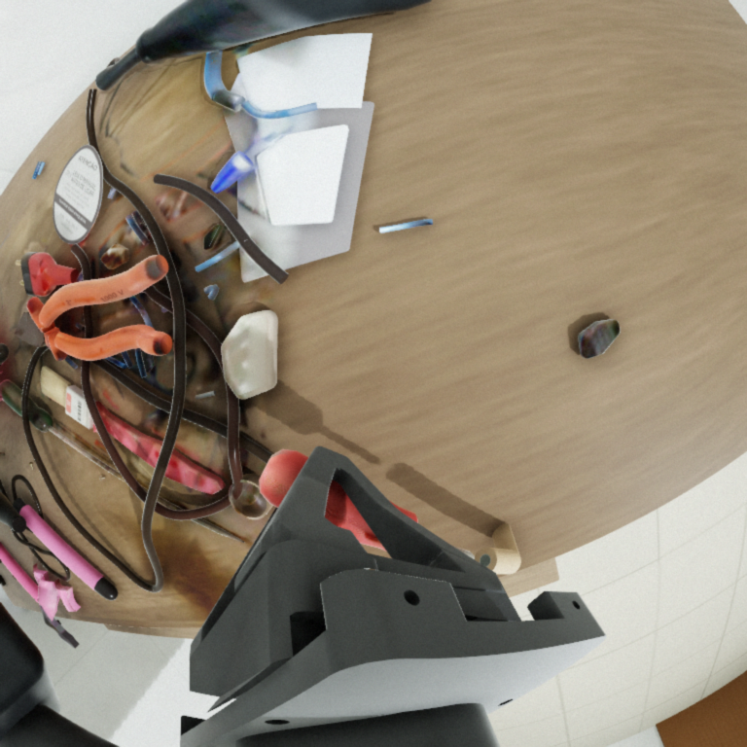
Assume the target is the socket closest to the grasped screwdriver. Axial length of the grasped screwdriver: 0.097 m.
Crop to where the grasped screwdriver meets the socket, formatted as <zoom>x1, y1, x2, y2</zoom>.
<zoom>440, 500, 540, 600</zoom>
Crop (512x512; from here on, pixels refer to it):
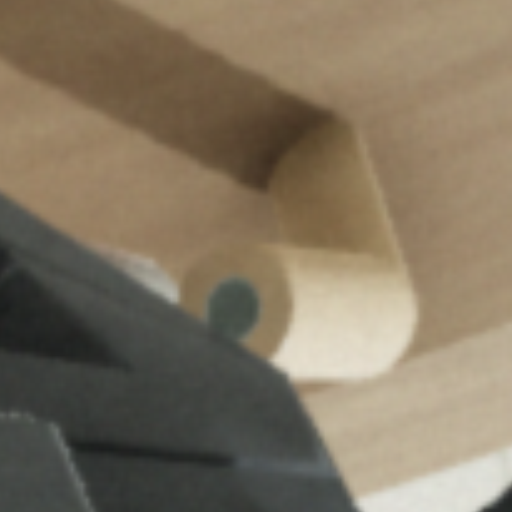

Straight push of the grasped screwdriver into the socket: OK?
No. Swing the grasped screwdriver's rear end 12° toward the bottom of the picture and 20° nearer to the camera, pivoting on its leading end. Move the grasped screwdriver 1 mm toward the bottom of the picture and 3 mm nearer to the camera. Then guide it straight in.

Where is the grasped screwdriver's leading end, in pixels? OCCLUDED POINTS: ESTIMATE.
(173, 297)

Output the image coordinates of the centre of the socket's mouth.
(232, 310)

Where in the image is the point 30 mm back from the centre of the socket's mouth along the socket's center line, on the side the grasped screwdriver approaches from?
(27, 293)

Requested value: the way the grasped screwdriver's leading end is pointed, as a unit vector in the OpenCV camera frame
[0.86, 0.48, 0.16]

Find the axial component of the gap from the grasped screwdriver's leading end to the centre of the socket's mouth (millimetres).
6

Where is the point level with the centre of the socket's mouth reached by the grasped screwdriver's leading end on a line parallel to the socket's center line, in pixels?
(207, 300)
